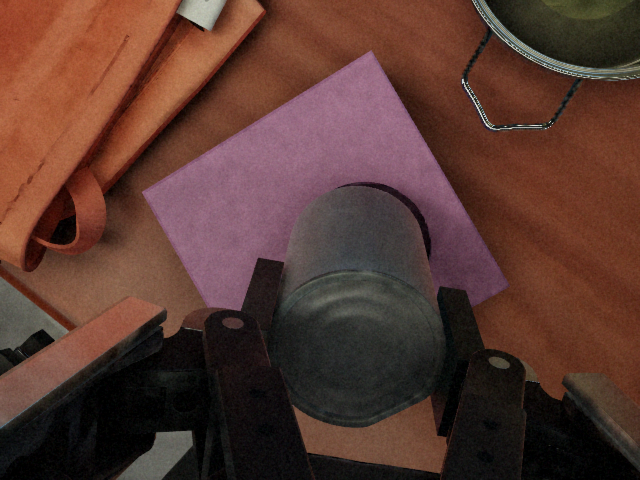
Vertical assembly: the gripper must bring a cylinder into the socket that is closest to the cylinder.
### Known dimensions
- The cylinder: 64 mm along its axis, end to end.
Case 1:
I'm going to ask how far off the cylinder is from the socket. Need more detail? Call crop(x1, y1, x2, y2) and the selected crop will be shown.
crop(190, 120, 460, 390)
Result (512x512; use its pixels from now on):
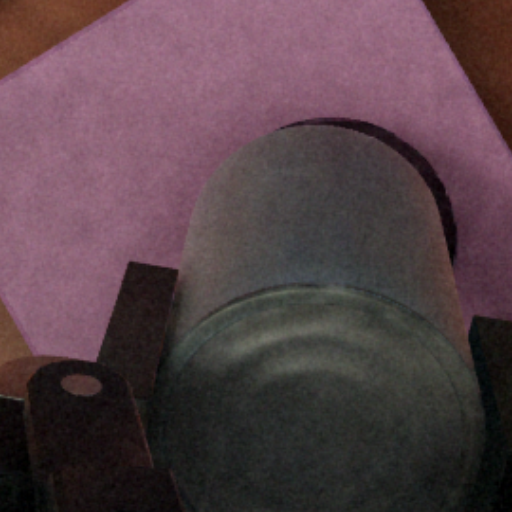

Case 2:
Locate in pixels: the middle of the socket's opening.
[330, 243]

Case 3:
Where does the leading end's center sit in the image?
[315, 244]

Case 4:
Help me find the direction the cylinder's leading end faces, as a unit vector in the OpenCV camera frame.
[0.05, -0.38, 0.92]

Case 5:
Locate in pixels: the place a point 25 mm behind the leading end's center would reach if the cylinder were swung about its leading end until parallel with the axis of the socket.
[302, 252]

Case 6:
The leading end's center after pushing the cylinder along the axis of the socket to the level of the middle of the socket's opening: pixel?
[318, 242]

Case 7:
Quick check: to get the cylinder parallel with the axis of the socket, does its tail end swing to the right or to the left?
Left

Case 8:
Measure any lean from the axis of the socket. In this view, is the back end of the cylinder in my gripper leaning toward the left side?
No

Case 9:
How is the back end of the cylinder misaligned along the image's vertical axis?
Tilted down

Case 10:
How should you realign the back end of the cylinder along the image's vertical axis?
Tilt it up
